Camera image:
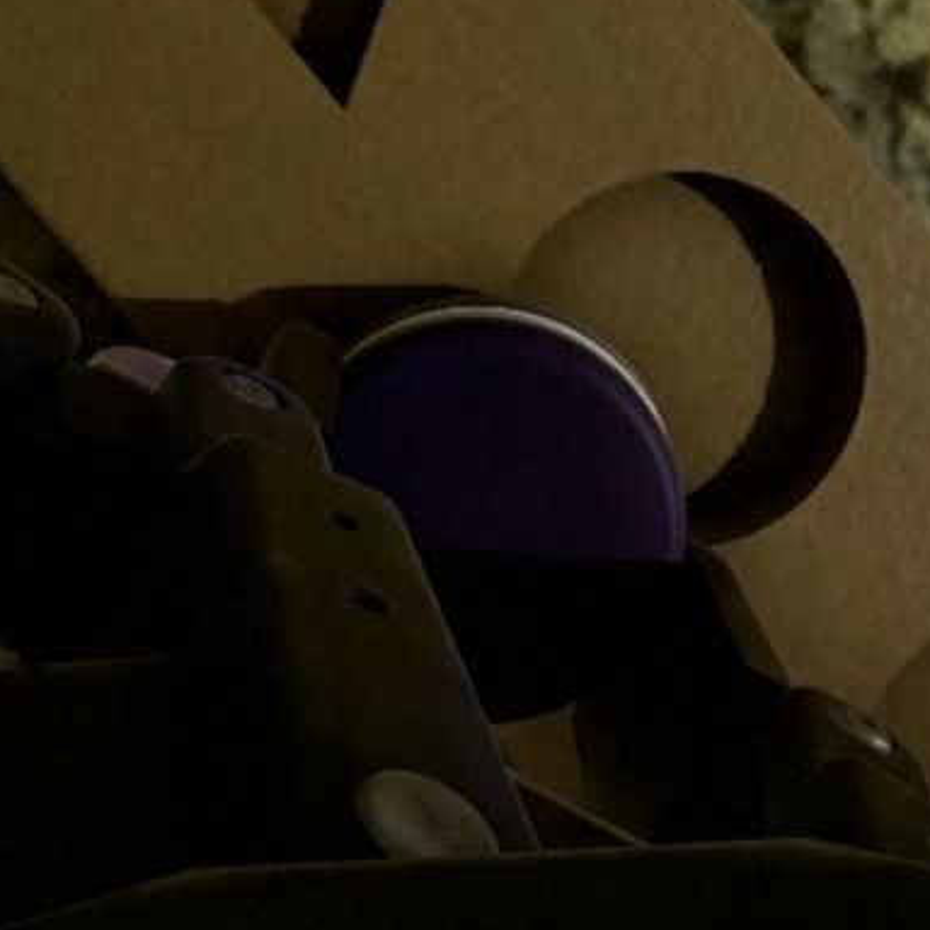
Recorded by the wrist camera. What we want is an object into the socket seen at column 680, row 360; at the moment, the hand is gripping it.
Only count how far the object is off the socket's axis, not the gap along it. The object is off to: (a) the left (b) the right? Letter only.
a
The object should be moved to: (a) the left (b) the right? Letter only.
b
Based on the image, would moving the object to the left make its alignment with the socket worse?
Yes
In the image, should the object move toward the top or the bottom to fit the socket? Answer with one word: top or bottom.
top
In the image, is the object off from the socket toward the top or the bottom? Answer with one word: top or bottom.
bottom
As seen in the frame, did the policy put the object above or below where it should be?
Below
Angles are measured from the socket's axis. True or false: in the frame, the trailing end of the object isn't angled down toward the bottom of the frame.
False
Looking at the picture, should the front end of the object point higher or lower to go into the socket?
lower
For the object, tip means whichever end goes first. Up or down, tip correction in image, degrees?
Down 5.0°
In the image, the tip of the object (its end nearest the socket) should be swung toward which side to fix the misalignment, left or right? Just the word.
left
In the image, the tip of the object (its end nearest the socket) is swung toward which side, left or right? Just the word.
right
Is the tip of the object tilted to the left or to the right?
The tip is tilted to the right.
